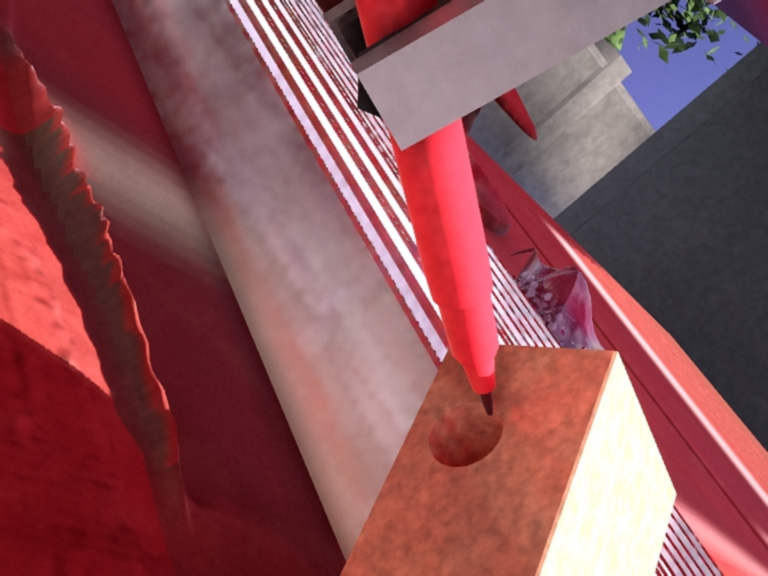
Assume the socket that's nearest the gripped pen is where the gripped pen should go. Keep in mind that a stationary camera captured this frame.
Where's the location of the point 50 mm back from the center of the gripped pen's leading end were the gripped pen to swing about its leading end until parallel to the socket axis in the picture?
[382, 227]
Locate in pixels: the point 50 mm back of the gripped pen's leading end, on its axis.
[442, 200]
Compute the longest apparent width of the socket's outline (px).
79 px
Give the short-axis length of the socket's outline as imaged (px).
59 px
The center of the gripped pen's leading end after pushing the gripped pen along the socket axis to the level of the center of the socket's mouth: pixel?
[492, 418]
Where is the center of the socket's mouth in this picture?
[465, 433]
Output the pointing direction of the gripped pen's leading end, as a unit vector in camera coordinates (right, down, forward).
[0.22, 0.77, 0.60]
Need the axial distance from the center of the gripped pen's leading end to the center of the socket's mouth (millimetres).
1.2 mm
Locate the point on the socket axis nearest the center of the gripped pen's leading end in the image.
[463, 429]
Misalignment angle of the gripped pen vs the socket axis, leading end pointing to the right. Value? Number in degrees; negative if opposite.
-12
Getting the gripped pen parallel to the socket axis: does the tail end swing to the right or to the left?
Left
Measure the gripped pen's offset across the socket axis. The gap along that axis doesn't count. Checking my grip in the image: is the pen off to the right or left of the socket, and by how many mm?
Right, 6.0 mm
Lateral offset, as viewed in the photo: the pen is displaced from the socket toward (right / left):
Right
